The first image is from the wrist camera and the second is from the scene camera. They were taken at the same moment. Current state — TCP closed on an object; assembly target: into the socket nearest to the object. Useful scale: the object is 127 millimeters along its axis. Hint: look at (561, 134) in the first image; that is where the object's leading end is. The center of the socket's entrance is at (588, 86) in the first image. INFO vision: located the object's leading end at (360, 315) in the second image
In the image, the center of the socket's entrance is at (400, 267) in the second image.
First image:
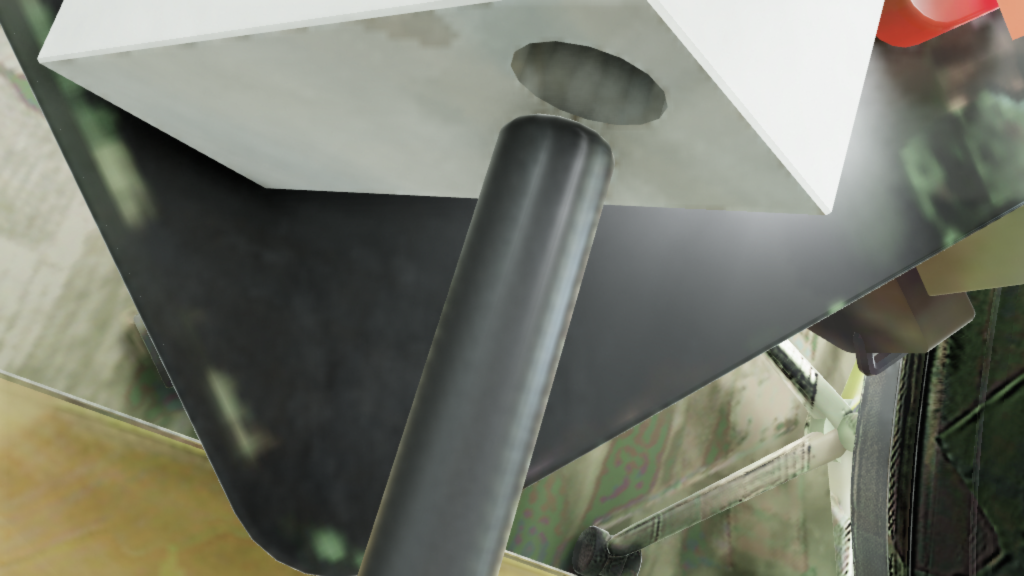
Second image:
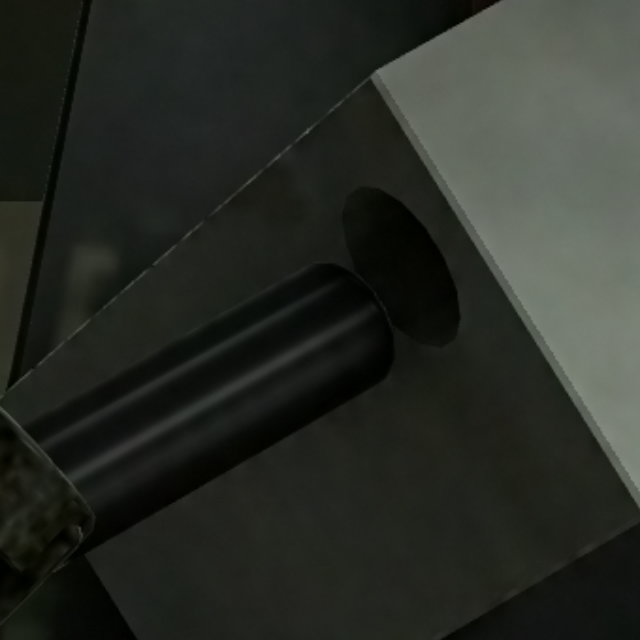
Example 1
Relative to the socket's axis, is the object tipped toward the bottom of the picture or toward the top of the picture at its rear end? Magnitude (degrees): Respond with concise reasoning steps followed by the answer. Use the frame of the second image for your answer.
Leading end at (360, 315)
20 mm back along its center line: (161, 428)
If it were straight, that would be at (160, 433)
The difference has a component of 3.5 px toward the top of the picture
At about 13.11 px/mm, that's 3.5 / 13.11 = 0.3 mm
Its rear end leans asin(0.3 / 20) = 1° that way, so its leading end points toward the bottom of the picture
Answer: up, 1 degree
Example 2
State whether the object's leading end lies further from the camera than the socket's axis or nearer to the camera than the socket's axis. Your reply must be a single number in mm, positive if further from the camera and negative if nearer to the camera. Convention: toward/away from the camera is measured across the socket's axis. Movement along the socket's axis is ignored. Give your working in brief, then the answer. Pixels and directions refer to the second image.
The second image: leading end at (360, 315), socket at (400, 267)
The first image: leading end at (561, 134), socket at (588, 86)
Let g be the gap along the axis, d the offset away from the second image's camera, and s the offset downward in the second image
s ≈ 1.7 mm
In the second image it looks 4.6 mm out along the axis: 0.88 g + 0.47 d = 4.6
In the first image it looks -1.0 mm across the axis (right is positive): -0.79 d + 0.61 s = -1.0
Solving: g = 3.9 mm, d = 2.6 mm
Answer: 2.6
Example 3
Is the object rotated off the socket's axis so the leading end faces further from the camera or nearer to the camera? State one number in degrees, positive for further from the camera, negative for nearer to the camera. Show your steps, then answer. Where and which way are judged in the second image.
If it were straight, the object would be seen about 63° from end-on
It's seen about 61° from end-on
Its rear end leans 63 - 61 = 2° nearer to the camera, so its leading end points further from the camera
Answer: 2
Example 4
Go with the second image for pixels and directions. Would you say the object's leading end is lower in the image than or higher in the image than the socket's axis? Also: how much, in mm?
lower, 1.7 mm
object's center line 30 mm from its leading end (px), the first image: (463, 462)
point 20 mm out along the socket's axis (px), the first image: (519, 300)
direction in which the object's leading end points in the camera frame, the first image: [0.28, -0.93, 0.24]
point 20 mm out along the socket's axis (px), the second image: (200, 384)
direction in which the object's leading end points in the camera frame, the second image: [0.74, -0.43, 0.52]
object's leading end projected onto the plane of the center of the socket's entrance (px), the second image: (398, 293)
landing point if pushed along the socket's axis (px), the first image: (574, 95)
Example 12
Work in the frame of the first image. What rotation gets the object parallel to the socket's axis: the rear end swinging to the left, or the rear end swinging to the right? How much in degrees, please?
left, 1 degree
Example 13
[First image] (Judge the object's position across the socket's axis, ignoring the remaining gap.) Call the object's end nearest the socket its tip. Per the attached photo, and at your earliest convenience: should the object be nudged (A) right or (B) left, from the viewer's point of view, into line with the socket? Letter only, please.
A
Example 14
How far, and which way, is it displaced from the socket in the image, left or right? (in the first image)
0.9 mm left
